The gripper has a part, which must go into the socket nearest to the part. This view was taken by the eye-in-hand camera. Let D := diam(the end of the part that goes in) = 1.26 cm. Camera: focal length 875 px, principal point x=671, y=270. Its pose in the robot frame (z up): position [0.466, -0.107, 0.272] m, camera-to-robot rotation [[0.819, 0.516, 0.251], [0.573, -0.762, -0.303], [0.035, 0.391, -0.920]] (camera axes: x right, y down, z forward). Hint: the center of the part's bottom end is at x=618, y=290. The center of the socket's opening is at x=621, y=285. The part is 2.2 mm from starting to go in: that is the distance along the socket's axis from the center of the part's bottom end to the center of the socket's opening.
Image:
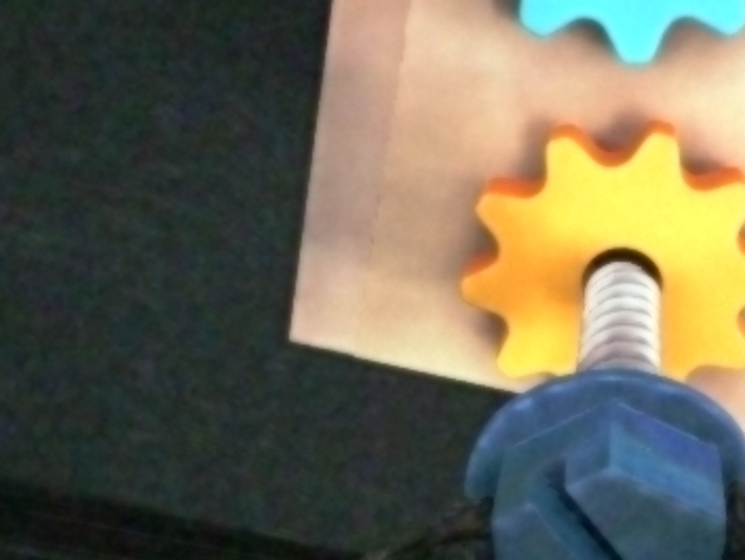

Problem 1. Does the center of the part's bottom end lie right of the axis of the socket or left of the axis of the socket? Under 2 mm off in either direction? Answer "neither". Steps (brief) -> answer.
Leading end at x=618, y=290, socket at x=621, y=285
Gap along the axis ≈ 2.2 mm
Pushed straight in, it lands at x=619, y=284
Its miss has a component of 2.8 px left
Scale that way ≈ 6.0 px/mm
Offset = 2.8 / 6.0 = 0.5 mm
Answer: neither
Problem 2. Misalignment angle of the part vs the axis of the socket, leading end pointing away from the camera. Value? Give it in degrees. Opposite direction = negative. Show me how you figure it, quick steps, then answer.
If it were straight, the part would be seen about 24° from end-on
It's seen about 30° from end-on
Its back end leans 30 - 24 = 6° away from the camera, so its leading end points towards the camera
Answer: -6
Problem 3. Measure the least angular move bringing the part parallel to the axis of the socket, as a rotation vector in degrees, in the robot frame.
[-5, -3, 0]
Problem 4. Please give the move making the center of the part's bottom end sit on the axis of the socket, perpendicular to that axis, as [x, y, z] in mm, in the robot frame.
[0.5, 0.1, 0.0]
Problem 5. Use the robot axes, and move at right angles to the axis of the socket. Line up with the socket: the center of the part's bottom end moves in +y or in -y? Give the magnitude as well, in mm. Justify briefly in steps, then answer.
Move right ≈ 0.5 mm, along [0.85, 0.52, 0.00]
Move away from the camera ≈ 0.1 mm, along [0.52, -0.85, 0.00]
y: 0.5 × 0.52 + 0.1 × -0.85 = 0.2 mm
Answer: 0.2 mm +y
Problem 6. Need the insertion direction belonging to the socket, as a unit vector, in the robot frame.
[0.00, 0.00, -1.00]
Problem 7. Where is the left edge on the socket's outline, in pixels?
x=581, y=283
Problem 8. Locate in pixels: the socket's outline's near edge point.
x=623, y=248
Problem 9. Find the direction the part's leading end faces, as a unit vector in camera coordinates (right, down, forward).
[-0.03, -0.48, 0.88]
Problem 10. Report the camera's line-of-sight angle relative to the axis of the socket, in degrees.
24
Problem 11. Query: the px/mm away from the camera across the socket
5.5
